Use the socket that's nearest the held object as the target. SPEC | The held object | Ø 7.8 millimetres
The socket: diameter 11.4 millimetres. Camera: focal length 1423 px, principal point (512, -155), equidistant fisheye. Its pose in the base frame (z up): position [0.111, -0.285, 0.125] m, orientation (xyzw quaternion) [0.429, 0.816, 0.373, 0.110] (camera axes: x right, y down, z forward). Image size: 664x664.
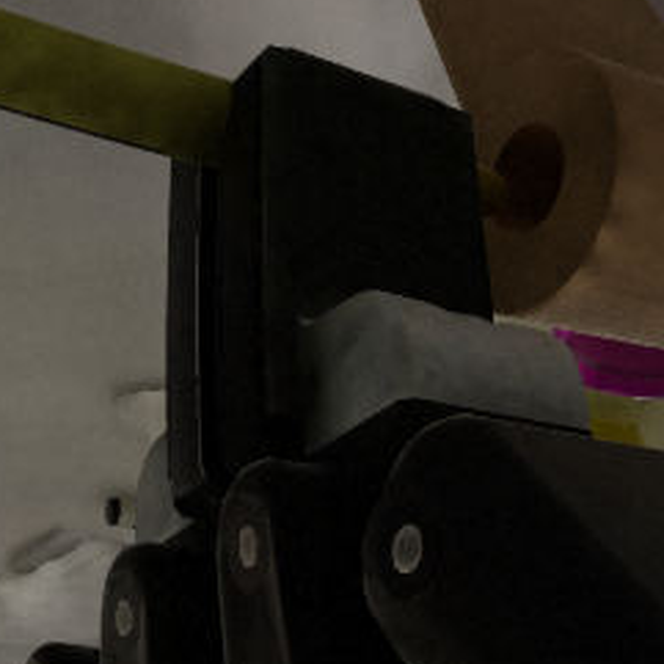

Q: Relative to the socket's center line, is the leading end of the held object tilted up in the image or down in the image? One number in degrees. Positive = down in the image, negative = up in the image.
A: -1

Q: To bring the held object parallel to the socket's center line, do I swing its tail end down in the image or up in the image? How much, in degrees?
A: 1° up

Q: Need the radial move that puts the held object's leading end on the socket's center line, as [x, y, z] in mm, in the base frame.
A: [-3.5, 0.0, -0.3]

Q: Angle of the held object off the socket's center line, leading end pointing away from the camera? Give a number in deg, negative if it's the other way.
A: 1

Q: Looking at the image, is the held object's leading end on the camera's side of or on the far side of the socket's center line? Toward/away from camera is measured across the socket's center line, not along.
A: Far side

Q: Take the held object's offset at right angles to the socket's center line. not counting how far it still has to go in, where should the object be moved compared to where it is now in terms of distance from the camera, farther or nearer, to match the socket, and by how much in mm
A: nearer, 2.6 mm

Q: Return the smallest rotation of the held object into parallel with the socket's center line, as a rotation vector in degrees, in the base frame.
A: [2, 0, 0]

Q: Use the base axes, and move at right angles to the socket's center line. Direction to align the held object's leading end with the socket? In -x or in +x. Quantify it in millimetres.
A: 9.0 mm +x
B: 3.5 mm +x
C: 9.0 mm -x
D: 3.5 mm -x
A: D
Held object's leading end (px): (495, 196)
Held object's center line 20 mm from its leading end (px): (320, 151)
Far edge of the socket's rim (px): (493, 170)
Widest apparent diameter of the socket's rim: 117 px
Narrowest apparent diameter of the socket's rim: 69 px
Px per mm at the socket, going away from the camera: 6.1
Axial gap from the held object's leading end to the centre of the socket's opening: 1.0 mm
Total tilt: 2°
